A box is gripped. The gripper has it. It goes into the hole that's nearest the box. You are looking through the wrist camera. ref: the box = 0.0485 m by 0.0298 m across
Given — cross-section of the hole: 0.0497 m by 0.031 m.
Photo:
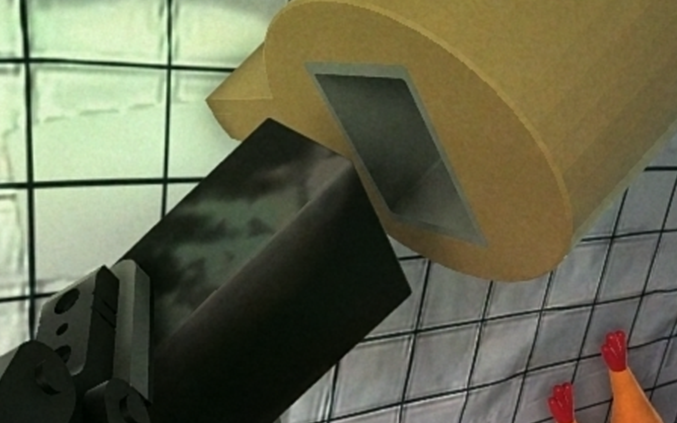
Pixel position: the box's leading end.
(345, 206)

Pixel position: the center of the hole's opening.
(396, 156)

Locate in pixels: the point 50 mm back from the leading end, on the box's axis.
(190, 351)

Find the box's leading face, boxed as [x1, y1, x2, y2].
[268, 113, 417, 293]

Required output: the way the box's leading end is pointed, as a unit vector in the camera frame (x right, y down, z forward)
[0.73, -0.68, 0.01]

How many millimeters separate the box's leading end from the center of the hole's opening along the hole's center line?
21.2 mm

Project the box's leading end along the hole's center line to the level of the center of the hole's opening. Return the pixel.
(404, 144)

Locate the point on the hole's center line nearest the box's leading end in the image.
(339, 215)

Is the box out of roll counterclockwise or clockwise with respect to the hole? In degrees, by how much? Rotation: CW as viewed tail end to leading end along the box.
Clockwise, 10 deg

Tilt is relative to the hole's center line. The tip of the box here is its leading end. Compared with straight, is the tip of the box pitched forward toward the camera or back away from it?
The tip is pitched forward toward the camera.

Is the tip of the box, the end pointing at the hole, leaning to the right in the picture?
Yes

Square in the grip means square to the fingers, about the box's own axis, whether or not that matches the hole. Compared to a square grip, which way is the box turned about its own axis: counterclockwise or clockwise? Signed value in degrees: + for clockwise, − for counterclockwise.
10

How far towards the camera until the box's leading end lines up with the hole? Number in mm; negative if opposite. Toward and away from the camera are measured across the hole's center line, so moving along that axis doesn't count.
-6.8

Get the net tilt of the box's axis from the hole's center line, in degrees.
6 deg
